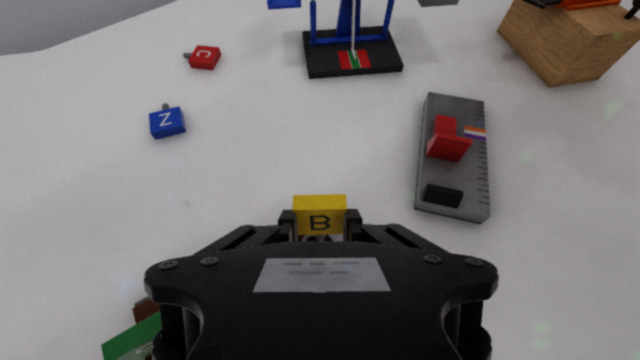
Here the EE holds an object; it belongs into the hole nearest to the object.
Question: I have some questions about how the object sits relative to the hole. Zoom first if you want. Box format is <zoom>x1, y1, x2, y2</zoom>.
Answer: <zoom>260, 180, 360, 280</zoom>
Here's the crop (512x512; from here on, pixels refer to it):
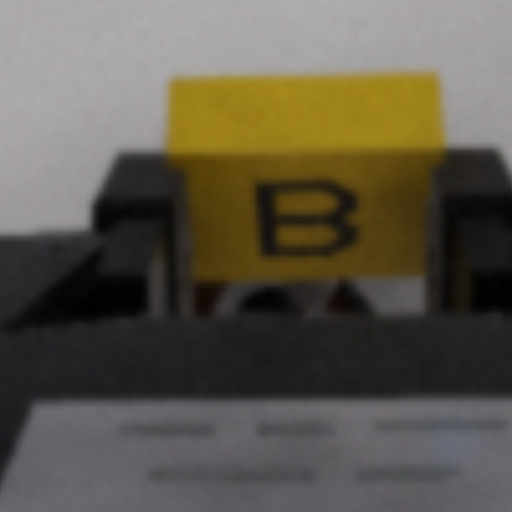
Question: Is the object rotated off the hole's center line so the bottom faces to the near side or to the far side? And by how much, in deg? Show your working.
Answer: Bottom at (309, 294)
30 mm back along its center line: (305, 141)
If it were straight, that would be at (311, 187)
The difference has a component of 47.8 px to the far side
At about 9.56 px/mm, that's 47.8 / 9.56 = 5.0 mm
Its top leans asin(5.0 / 30) = 10° that way, so its bottom points to the near side
Final answer: Near side, 10 deg
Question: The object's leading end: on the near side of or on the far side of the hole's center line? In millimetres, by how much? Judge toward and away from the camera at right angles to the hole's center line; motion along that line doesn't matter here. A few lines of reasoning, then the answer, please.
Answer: Bottom at (309, 294), hole at (271, 323)
Gap along the axis ≈ 9.3 mm
Pushed straight in, it lands at (309, 320)
Its miss has a component of 2.3 px to the far side
Scale that way ≈ 8.23 px/mm
Offset = 2.3 / 8.23 = 0.3 mm
Final answer: Far side, 0.3 mm
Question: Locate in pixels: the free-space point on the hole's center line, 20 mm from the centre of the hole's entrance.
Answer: (268, 263)
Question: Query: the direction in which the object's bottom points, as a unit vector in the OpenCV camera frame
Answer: [0.01, 0.65, 0.76]
